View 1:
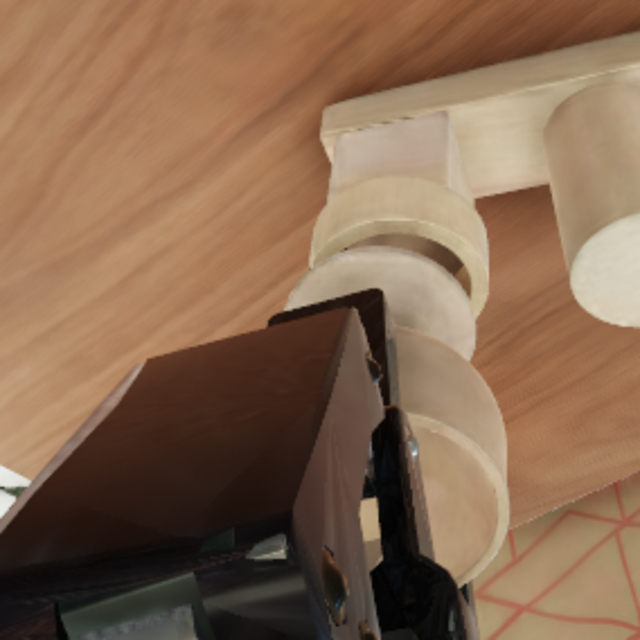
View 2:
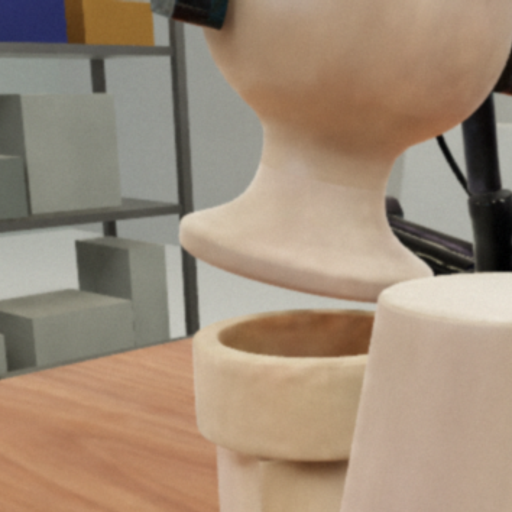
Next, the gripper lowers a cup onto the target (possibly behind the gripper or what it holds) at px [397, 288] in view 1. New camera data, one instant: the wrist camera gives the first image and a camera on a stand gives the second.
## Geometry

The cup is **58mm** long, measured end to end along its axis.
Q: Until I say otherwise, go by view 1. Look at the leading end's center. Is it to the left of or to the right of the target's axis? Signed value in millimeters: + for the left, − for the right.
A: 3.7
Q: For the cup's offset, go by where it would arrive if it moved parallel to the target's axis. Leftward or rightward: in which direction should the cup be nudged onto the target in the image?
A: Rightward
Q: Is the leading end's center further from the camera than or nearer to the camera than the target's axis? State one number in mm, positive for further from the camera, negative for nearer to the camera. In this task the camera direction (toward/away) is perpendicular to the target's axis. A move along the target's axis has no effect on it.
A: 2.1
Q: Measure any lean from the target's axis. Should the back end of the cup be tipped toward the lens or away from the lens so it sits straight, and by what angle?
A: Away from the lens, 13°
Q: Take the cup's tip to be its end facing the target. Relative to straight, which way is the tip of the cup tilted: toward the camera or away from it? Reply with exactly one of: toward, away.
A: away
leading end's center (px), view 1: (379,326)
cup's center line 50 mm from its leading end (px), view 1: (373,486)
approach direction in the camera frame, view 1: [0.03, -0.71, 0.70]
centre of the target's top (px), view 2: (318,332)
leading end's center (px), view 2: (304,268)
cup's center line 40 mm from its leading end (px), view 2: (357,13)
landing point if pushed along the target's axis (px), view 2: (305,328)
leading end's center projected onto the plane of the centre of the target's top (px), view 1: (381,294)
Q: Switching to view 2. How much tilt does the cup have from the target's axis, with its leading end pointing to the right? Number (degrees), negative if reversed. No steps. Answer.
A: -13
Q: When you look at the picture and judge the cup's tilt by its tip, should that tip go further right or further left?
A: The tip should go further right.
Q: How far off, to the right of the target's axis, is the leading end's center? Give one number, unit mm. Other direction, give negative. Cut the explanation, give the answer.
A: -2.0
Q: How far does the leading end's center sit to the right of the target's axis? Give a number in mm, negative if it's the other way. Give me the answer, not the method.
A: -2.0
